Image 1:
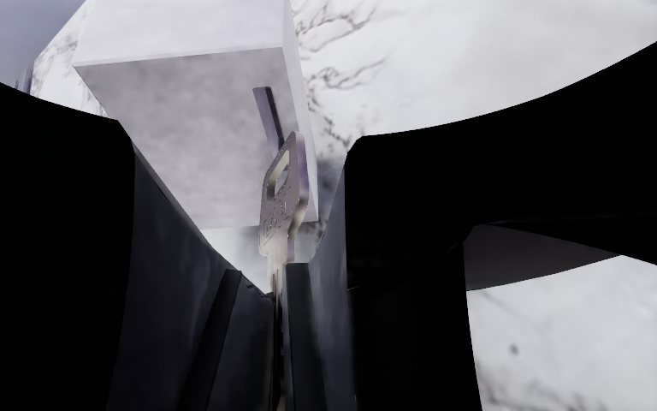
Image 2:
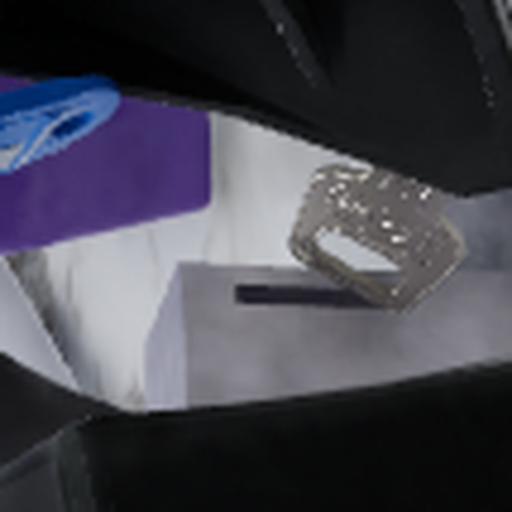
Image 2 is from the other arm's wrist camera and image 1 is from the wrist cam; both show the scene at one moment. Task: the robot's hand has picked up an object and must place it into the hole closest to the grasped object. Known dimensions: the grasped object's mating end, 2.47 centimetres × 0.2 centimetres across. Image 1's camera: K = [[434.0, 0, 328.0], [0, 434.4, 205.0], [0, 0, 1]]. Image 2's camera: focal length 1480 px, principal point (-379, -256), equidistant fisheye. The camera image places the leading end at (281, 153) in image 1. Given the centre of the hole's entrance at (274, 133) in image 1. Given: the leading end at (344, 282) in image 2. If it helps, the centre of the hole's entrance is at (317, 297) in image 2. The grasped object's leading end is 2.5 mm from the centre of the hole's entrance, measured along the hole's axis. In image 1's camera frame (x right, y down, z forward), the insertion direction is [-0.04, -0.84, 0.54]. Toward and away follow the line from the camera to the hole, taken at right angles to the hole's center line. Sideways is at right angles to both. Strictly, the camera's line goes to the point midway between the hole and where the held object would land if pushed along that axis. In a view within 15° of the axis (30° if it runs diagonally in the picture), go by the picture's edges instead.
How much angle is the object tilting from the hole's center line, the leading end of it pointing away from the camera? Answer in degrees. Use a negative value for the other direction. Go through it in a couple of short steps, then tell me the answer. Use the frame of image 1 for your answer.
Leading end at (281, 153)
30 mm back along its center line: (279, 289)
If it were straight, that would be at (278, 283)
The difference has a component of 6.1 px away from the camera
At about 2.09 px/mm, that's 6.1 / 2.09 = 2.9 mm
Its tail end leans asin(2.9 / 30) = 6° that way, so its leading end points toward the camera
=> -6

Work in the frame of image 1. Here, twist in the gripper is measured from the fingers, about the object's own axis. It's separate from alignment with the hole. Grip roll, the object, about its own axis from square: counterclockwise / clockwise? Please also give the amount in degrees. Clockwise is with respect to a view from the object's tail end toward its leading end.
20° clockwise

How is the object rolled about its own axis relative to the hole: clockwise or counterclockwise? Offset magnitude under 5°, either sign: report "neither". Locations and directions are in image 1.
clockwise

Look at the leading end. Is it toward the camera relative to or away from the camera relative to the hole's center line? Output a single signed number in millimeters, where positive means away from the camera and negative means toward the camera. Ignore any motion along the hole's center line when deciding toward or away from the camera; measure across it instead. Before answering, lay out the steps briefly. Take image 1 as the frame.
Image 1: leading end at (281, 153), hole at (274, 133)
Image 2: leading end at (344, 282), hole at (317, 297)
Let g be the gap along the axis, d the offset away from image 1's camera, and s the offset to the right in image 1
s ≈ 1.7 mm
In image 1 it looks 4.2 mm out along the axis: 0.75 g + 0.67 d - 0.01 s = 4.2
In image 2 it looks 2.8 mm across the axis (right is positive): 0.96 d - 0.29 s = 2.8
Solving: g = 2.6 mm, d = 3.4 mm
=> 3.4
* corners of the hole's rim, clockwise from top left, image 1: (251, 87), (270, 86), (292, 170), (277, 171)
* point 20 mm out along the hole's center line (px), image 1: (271, 214)
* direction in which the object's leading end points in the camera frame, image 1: [-0.04, -0.89, 0.45]
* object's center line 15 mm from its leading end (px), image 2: (384, 222)
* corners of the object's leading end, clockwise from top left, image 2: (289, 245), (403, 310), (399, 320), (284, 254)
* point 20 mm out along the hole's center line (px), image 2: (357, 215)
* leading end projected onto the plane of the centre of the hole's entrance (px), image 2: (339, 292)
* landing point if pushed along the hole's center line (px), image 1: (281, 144)
